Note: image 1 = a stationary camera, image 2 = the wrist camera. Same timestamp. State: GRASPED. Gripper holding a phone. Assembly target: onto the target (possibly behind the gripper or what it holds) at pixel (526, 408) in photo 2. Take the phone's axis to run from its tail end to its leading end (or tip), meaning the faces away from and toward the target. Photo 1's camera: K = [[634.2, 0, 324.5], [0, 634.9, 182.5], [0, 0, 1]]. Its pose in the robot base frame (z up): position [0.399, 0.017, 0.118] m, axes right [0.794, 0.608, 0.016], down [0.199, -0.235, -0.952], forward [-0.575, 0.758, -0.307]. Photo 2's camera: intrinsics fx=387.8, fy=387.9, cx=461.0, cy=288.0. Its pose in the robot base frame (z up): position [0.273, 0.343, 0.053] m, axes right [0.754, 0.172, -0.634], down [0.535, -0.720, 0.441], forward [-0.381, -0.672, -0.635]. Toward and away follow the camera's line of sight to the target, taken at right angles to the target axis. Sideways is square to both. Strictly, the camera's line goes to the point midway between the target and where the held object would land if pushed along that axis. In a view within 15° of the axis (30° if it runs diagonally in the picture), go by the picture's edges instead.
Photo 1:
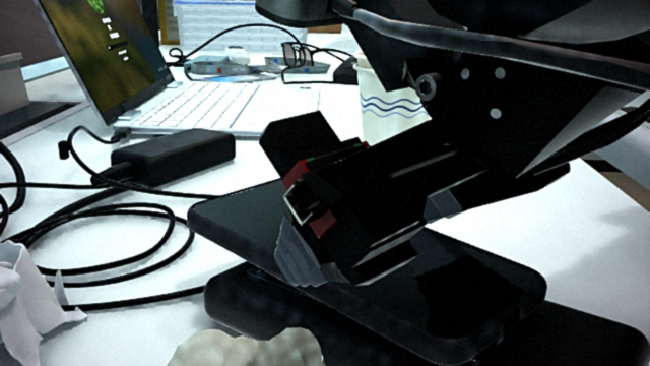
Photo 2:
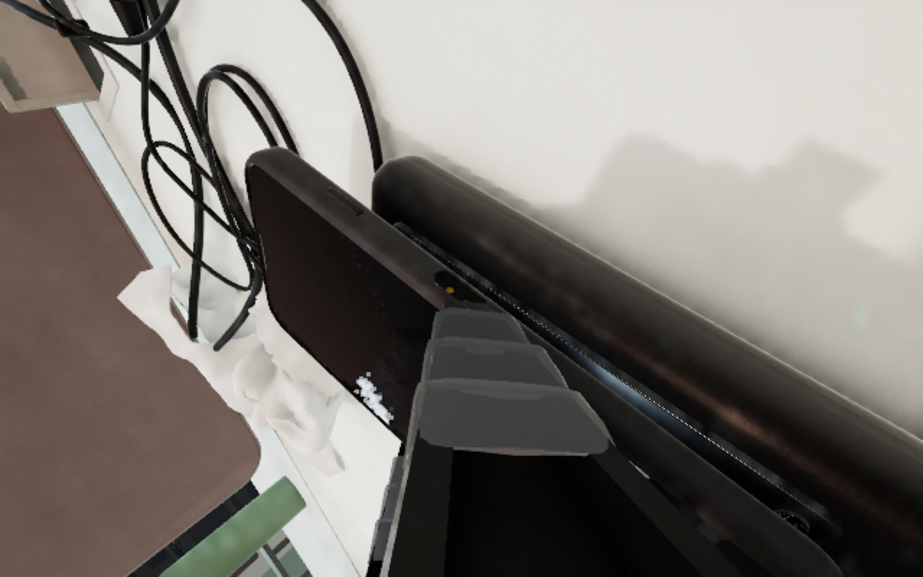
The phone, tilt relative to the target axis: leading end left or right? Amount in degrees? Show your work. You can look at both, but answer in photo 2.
Leading end at [459, 383]
10 mm back along its center line: [438, 405]
If it were straight, that would be at [437, 403]
The difference has a component of 2.1 px right
At about 3.54 px/mm, that's 2.1 / 3.54 = 0.6 mm
Its tail end leans asin(0.6 / 10) = 3° that way, so its leading end points left
Answer: 3 degrees left
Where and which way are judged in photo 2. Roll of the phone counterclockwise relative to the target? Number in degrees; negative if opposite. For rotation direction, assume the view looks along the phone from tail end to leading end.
-6
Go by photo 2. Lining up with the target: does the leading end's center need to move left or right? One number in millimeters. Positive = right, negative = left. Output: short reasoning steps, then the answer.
Leading end at [459, 383], target at [526, 408]
Gap along the axis ≈ 7.1 mm
Pushed straight on, it lands at [474, 369]
Its miss has a component of 64.2 px left
Scale that way ≈ 3.4 px/mm
Offset = 64.2 / 3.4 = 18.9 mm
Answer: 18.9
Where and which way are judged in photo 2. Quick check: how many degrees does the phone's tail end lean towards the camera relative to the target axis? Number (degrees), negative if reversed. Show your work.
If it were straight, the phone would be seen about 59° from end-on
It's seen about 60° from end-on
Its tail end leans 60 - 59 = 1° farther from the camera, so its leading end points closer to the camera
Answer: -1
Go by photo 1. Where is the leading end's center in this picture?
[350, 259]
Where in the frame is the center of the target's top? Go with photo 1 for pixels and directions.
[385, 284]
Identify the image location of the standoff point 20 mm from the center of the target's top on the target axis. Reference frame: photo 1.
[387, 244]
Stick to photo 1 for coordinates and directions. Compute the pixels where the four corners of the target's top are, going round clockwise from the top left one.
[242, 271], [324, 231], [539, 297], [477, 362]
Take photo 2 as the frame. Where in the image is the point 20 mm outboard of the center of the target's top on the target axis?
[485, 457]
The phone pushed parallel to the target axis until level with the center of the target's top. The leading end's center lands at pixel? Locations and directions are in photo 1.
[349, 273]
